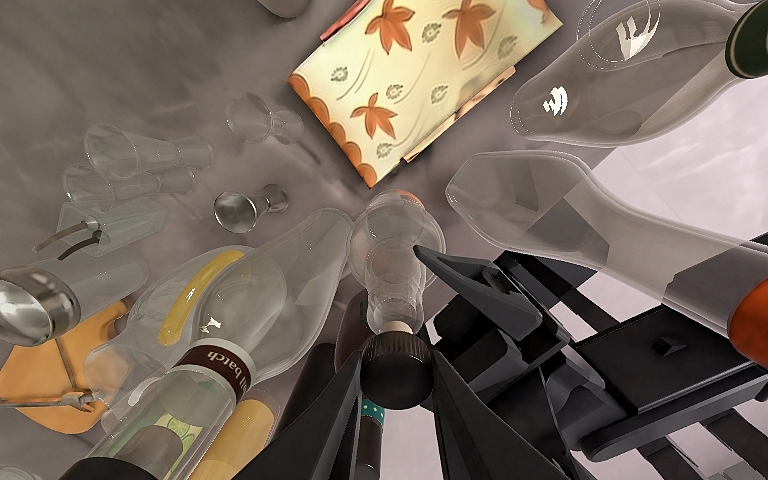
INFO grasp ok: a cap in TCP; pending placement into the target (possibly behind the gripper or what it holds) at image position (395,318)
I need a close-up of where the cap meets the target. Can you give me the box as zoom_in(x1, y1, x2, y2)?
zoom_in(320, 230, 470, 380)
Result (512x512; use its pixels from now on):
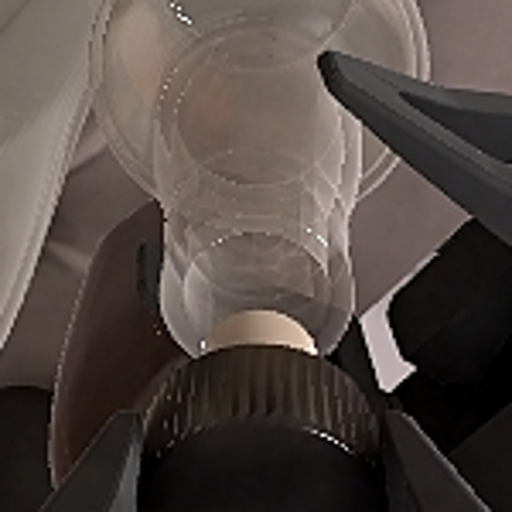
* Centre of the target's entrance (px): (256, 300)
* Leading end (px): (258, 352)
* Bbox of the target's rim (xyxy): [182, 235, 331, 362]
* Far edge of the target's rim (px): (256, 363)
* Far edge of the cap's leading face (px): (258, 398)
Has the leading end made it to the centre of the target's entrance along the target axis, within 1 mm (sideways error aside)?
No
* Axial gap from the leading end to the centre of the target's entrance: 15 mm
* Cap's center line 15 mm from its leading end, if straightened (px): (259, 435)
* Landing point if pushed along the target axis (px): (258, 289)
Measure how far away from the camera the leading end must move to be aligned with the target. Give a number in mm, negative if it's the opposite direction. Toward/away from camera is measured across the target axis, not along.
2
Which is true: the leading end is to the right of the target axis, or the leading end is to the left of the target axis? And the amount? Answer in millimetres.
0 mm
